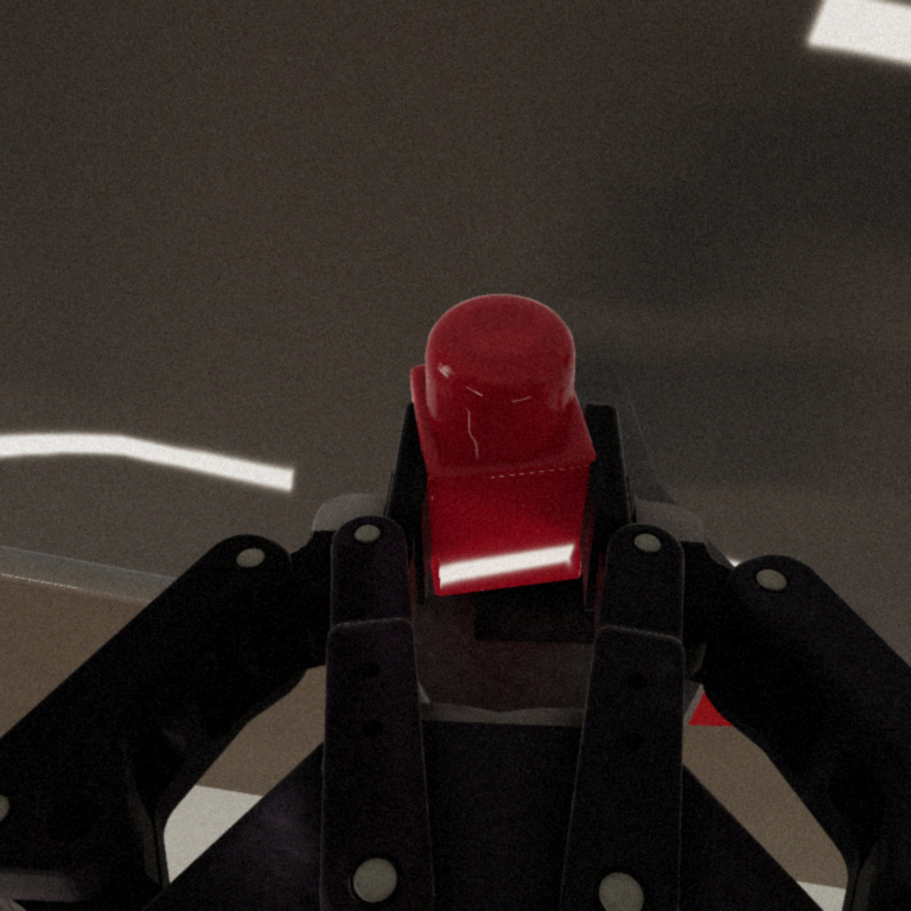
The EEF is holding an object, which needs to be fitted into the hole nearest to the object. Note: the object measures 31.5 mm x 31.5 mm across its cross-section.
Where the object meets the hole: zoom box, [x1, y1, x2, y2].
[230, 270, 680, 720]
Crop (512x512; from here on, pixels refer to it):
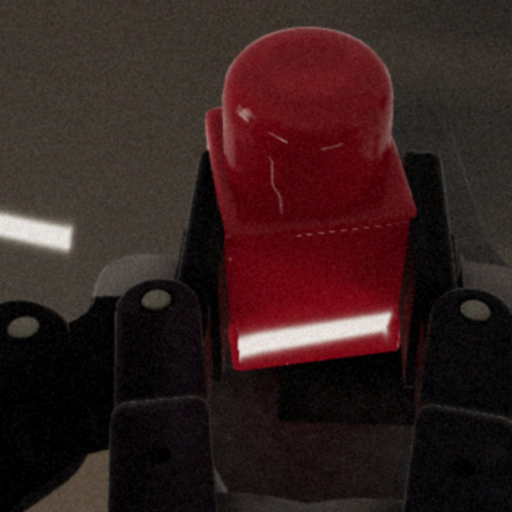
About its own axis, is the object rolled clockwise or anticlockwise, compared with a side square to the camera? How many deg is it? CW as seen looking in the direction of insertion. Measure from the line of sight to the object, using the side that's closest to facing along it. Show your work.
Across its leading end, its midline runs from x=223, y=304 to x=383, y=284
Square to the camera, that would run from x=223, y=292 to x=384, y=296
So it's rolled about 10° anticlockwise
Answer: 10 degrees anticlockwise
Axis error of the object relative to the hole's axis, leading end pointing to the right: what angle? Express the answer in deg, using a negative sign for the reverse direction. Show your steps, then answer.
Leading end at x=303, y=294
50 mm back along its center line: x=307, y=101
If it were straight, that would be at x=309, y=101
The difference has a component of 1.8 px to the left
At about 6.37 px/mm, that's 1.8 / 6.37 = 0.3 mm
Its back end leans asin(0.3 / 50) = 0° that way
Answer: 0
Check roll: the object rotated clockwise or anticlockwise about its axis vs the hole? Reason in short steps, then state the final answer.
Across its leading end, its midline runs from x=223, y=304 to x=383, y=284
Matched to the hole, that would run from x=223, y=292 to x=384, y=296
So it's rolled about 11° anticlockwise
Answer: Anticlockwise
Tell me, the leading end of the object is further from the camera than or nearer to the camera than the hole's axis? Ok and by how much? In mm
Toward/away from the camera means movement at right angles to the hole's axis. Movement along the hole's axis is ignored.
1.4 mm further
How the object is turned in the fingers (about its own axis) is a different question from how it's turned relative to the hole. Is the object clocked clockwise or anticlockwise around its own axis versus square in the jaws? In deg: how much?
11 degrees anticlockwise
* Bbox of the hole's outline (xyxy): [277, 278, 459, 427]
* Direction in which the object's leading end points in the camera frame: [0.02, 0.67, 0.74]
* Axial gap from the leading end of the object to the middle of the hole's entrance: 14.7 mm
